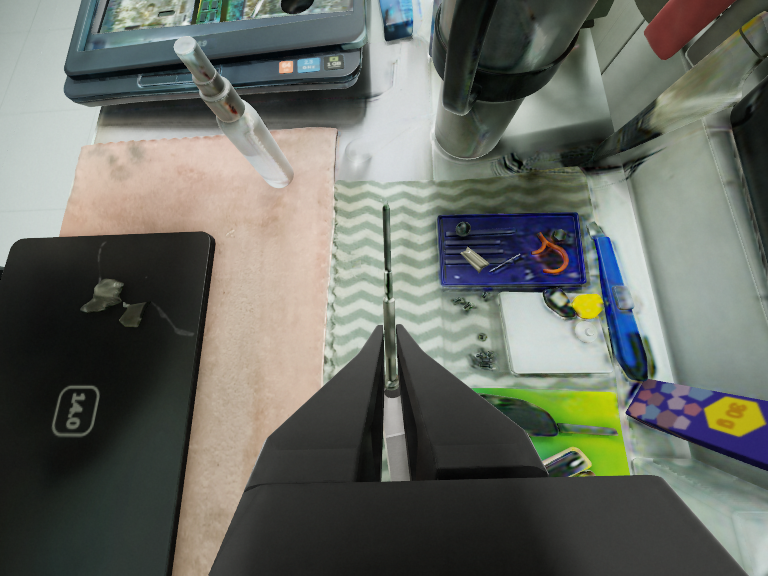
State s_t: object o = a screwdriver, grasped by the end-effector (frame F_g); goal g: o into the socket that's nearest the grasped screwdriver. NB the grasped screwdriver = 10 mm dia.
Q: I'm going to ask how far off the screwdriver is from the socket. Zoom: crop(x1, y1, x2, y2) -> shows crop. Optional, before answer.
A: crop(350, 320, 460, 430)
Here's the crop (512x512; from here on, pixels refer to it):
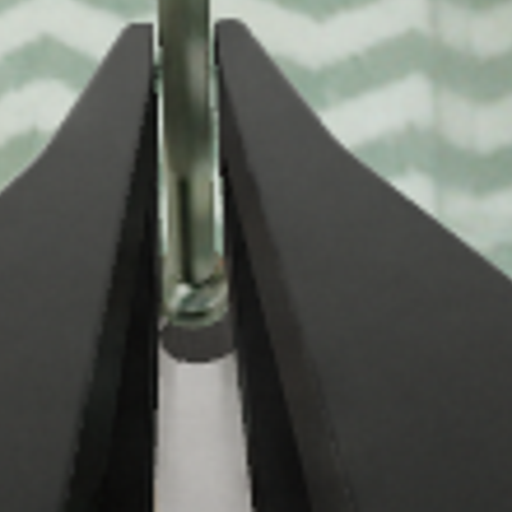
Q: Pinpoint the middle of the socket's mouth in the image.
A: (202,334)
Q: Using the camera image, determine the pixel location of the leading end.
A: (192,297)
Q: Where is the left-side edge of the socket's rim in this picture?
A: (159,340)
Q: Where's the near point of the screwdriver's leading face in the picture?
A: (196,332)
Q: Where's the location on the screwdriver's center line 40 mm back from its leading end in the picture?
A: (185,54)
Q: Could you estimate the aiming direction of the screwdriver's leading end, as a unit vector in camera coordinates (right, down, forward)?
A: [0.04, 0.87, 0.49]
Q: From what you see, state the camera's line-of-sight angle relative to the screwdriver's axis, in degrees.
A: 38 deg
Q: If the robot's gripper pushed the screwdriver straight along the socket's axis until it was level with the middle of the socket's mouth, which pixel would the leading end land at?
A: (200,355)
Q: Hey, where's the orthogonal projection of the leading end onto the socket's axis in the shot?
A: (195,277)
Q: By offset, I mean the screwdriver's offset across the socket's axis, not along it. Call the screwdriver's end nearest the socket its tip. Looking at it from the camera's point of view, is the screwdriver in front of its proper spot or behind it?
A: front
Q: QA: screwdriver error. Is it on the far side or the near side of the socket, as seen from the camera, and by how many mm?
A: Near side, 4.1 mm
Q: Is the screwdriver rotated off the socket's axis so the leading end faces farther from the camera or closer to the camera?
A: farther
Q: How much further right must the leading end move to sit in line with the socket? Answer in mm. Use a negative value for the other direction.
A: 0.6
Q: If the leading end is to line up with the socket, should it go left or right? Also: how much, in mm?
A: right, 0.6 mm
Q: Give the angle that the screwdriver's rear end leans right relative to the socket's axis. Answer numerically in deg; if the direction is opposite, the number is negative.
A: 4
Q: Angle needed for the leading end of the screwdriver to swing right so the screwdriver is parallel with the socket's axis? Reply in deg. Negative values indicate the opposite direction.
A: 4
